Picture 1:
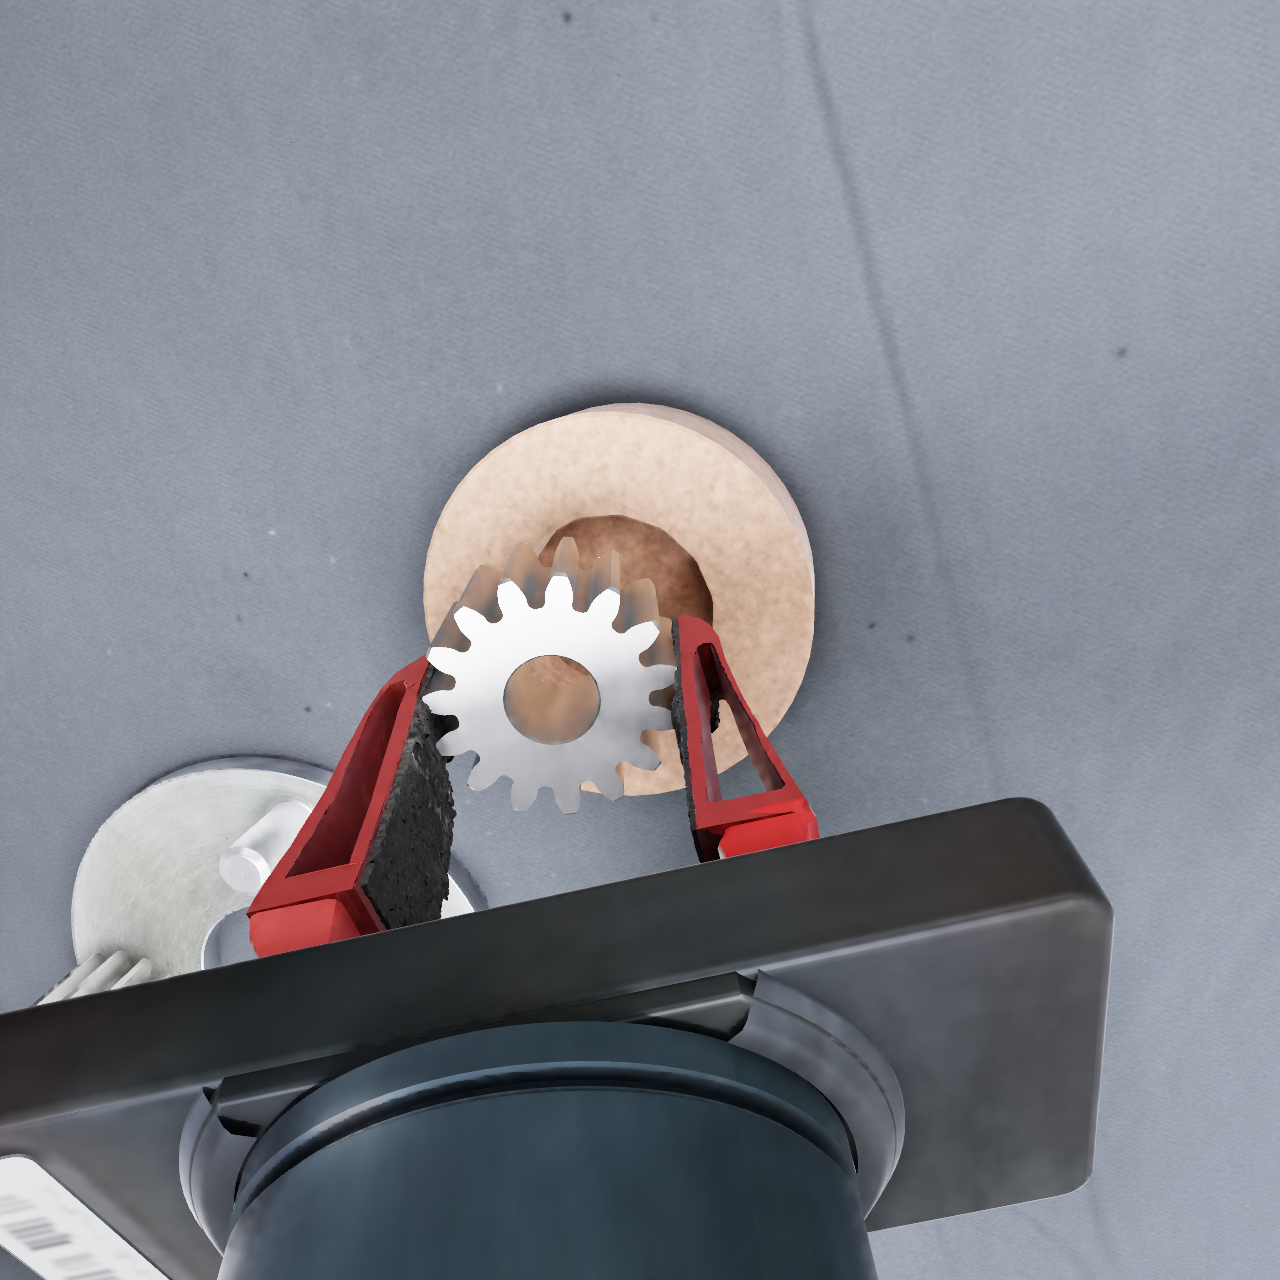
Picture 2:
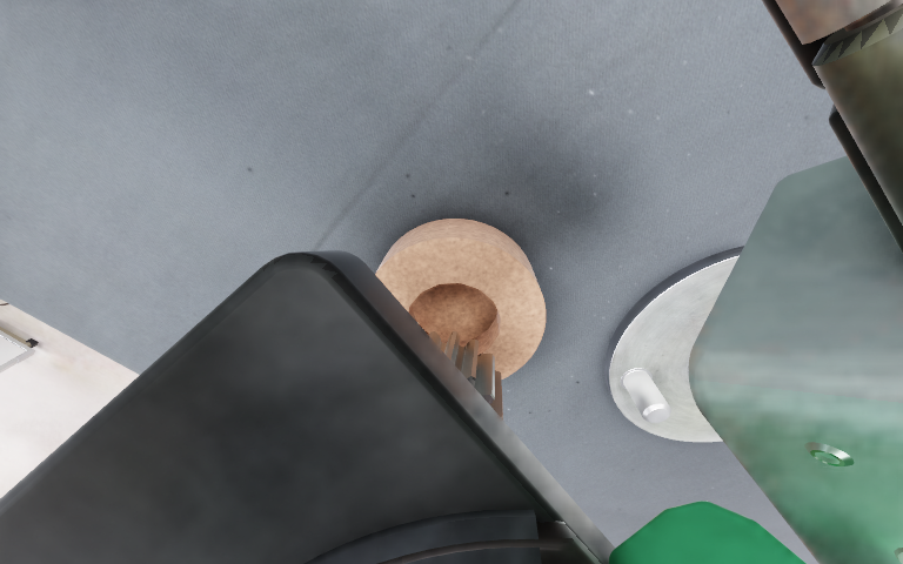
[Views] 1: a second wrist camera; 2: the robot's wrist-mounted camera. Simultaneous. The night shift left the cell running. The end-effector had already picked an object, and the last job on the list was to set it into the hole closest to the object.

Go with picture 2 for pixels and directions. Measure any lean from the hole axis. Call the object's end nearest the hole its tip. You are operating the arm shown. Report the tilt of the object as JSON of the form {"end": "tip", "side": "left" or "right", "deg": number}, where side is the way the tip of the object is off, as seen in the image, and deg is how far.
{"end": "tip", "side": "right", "deg": 5}
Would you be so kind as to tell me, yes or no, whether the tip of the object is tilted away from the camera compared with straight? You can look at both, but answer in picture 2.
Yes
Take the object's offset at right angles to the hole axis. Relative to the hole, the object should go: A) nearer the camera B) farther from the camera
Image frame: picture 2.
A
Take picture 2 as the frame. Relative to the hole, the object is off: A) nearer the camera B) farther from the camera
B
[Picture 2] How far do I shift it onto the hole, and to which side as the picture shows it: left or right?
1 mm to the right
